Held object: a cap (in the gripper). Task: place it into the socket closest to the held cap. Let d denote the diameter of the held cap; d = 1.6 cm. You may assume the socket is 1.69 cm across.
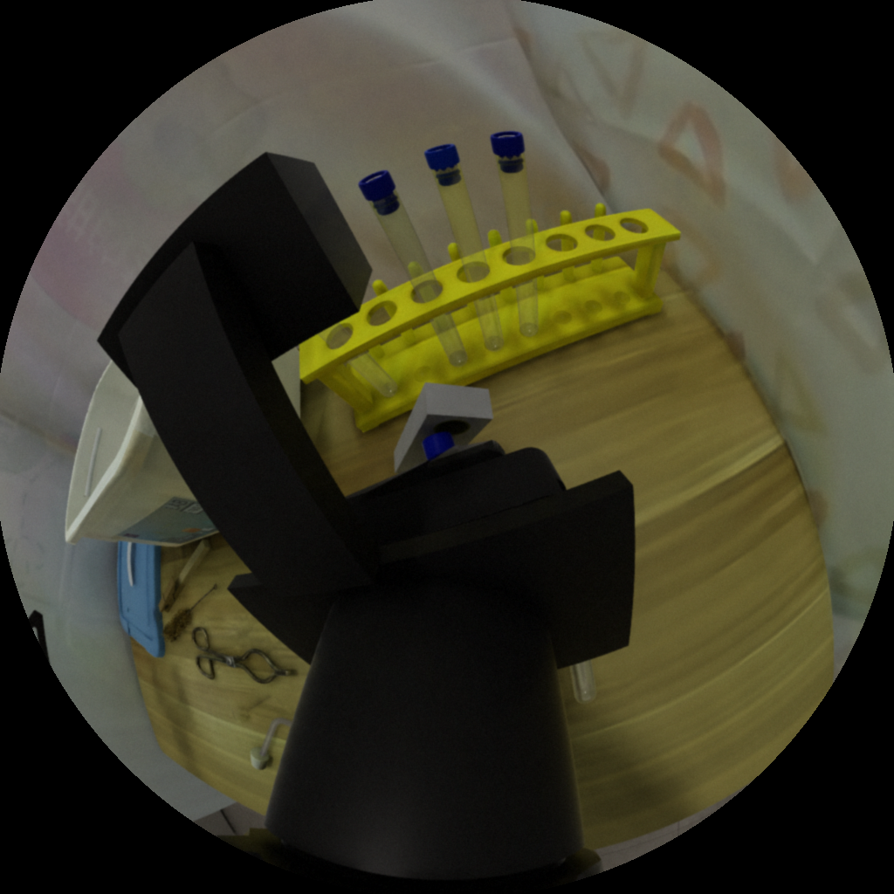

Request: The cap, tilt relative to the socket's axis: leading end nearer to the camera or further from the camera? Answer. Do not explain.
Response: nearer

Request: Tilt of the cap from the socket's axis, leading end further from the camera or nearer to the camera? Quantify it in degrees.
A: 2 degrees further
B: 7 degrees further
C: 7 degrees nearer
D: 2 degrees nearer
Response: C

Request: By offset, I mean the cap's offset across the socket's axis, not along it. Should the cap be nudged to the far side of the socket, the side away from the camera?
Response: No

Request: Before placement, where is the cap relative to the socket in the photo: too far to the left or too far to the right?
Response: It's too far to the left.

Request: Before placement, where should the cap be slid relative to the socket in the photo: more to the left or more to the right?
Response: It should be slid more to the right.

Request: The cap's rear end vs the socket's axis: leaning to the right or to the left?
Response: right

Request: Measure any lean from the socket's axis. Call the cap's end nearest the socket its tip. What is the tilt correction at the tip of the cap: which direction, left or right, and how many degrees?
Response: Right, 13°
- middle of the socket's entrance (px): (451, 428)
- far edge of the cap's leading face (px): (436, 442)
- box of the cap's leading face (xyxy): [421, 431, 451, 444]
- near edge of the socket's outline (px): (451, 421)
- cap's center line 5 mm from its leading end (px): (439, 446)
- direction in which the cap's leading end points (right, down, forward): [-0.32, -0.92, 0.24]
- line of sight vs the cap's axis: 74 degrees
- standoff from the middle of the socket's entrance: 2.8 mm
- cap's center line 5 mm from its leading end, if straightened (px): (436, 446)
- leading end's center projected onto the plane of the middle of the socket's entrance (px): (435, 432)
